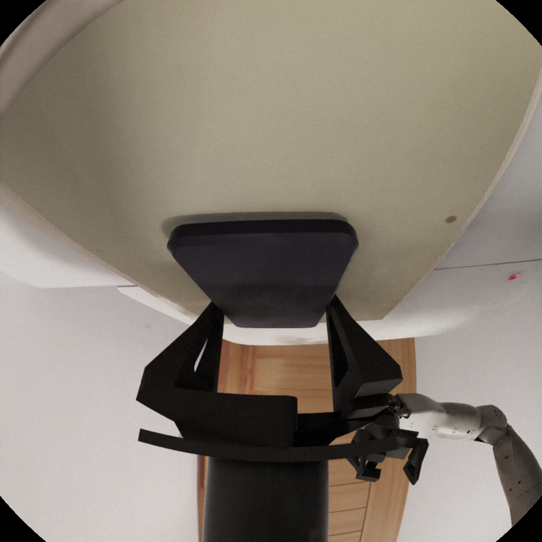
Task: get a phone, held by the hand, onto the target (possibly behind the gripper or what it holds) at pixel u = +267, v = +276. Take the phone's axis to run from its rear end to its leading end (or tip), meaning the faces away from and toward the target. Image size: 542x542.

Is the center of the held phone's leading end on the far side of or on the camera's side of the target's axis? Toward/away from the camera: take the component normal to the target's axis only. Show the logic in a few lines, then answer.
Leading end at [270, 289], target at [267, 276]
Gap along the axis ≈ 3.3 mm
Pushed straight on, it lands at [271, 284]
Its miss has a component of 8.4 px away from the camera
Scale that way ≈ 0.66 px/mm
Offset = 8.4 / 0.66 = 12.7 mm
Answer: Far side
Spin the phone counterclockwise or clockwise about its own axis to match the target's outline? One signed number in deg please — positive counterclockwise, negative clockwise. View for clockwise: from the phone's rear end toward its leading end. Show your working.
Across its leading end, its midline runs from [213, 289] to [329, 289]
Matched to the target, that would run from [216, 292] to [330, 286]
So it's rolled about 8° clockwise
Answer: +8
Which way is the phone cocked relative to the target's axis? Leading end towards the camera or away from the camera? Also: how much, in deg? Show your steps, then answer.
If it were straight, the phone would be seen about 70° from end-on
It's seen about 70° from end-on
Its rear end leans 70 - 70 = 0°
Answer: 0°
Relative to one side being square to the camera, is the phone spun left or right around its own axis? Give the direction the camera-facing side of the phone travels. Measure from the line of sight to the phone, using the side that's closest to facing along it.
Left
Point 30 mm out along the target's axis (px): [265, 331]
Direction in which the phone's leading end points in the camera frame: [0.02, -0.91, 0.42]
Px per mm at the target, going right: 1.9
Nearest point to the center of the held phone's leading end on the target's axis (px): [267, 281]
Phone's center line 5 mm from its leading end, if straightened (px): [270, 298]
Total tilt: 1°
